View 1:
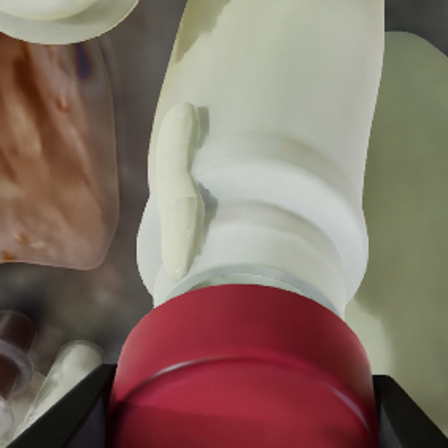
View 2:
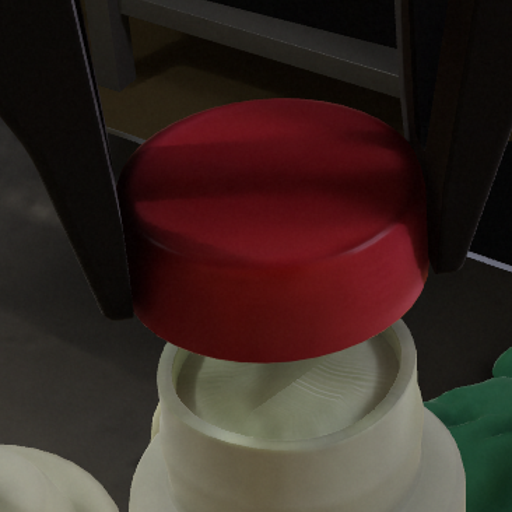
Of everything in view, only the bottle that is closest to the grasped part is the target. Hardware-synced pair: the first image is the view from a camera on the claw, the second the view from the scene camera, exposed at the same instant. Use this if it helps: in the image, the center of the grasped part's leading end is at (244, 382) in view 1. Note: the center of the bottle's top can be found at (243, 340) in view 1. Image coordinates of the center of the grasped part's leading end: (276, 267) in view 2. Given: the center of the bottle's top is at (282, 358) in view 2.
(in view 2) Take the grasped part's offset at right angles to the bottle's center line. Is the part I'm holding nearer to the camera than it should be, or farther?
It's farther than it should be.

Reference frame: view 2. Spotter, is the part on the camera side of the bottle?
No

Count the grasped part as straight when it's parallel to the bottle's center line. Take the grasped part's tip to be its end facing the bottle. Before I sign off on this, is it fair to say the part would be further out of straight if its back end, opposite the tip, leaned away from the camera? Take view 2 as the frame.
Yes

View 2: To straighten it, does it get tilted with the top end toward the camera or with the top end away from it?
Top toward

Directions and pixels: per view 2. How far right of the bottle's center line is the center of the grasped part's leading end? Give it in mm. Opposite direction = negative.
0.2

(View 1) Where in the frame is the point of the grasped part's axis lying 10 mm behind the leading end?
(241, 437)

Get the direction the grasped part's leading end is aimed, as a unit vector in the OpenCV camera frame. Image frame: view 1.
[0.04, -0.49, 0.87]

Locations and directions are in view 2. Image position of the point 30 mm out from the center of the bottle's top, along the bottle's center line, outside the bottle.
(265, 166)

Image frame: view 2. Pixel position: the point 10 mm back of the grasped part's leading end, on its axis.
(270, 201)

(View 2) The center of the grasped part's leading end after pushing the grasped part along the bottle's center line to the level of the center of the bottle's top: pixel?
(282, 340)

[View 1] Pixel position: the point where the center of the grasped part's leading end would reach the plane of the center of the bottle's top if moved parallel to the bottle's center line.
(247, 325)

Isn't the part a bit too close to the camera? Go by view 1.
Yes
